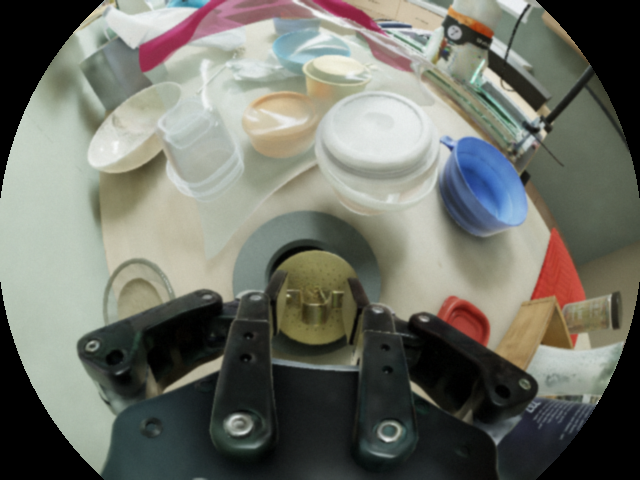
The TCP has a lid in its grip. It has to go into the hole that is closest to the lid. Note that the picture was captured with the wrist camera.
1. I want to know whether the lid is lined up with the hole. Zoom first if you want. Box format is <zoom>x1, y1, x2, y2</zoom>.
<zoom>200, 200, 400, 400</zoom>
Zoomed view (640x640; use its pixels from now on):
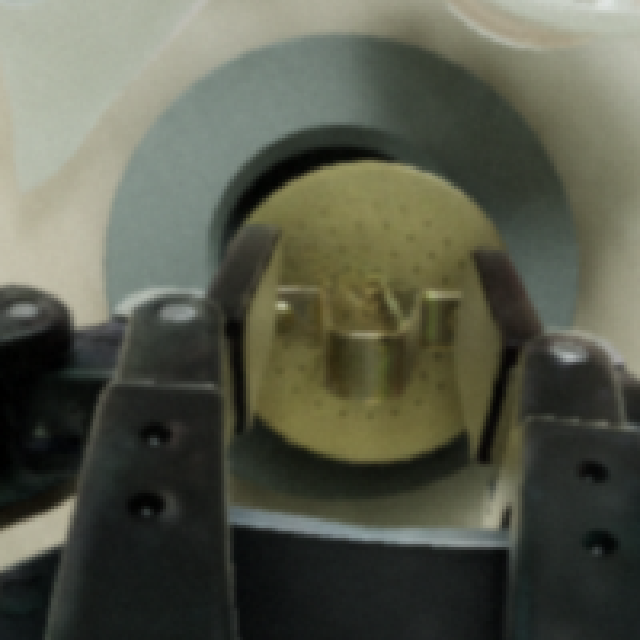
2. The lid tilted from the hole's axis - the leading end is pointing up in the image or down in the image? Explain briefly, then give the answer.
Leading end at [369, 316]
30 mm back along its center line: [372, 350]
If it were straight, that would be at [379, 302]
The difference has a component of 47.7 px down in the image
At about 6.64 px/mm, that's 47.7 / 6.64 = 7.2 mm
Its rear end leans asin(7.2 / 30) = 14° that way, so its leading end points up in the image
Answer: up
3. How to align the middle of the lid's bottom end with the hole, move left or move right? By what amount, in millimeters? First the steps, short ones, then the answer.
Leading end at [369, 316], hole at [342, 255]
Gap along the axis ≈ 17.7 mm
Pushed straight in, it lands at [364, 322]
Its miss has a component of 22.7 px right
Scale that way ≈ 4.63 px/mm
Offset = 22.7 / 4.63 = 4.9 mm
Answer: 4.9 mm left
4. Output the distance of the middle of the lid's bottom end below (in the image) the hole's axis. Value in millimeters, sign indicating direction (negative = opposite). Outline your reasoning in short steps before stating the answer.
Leading end at [369, 316], hole at [342, 255]
Gap along the axis ≈ 17.7 mm
Pushed straight in, it lands at [364, 322]
Its miss has a component of 66.9 px down in the image
Scale that way ≈ 4.57 px/mm
Offset = 66.9 / 4.57 = 14.6 mm
Answer: +14.6
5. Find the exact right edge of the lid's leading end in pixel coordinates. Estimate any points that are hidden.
[521, 315]
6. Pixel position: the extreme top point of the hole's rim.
[344, 124]
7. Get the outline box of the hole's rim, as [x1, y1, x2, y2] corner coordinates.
[206, 125, 475, 392]
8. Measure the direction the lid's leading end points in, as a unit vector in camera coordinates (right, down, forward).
[-0.04, 0.09, 0.99]
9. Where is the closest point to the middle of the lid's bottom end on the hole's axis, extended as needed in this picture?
[344, 240]
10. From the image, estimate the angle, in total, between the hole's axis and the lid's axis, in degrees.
14
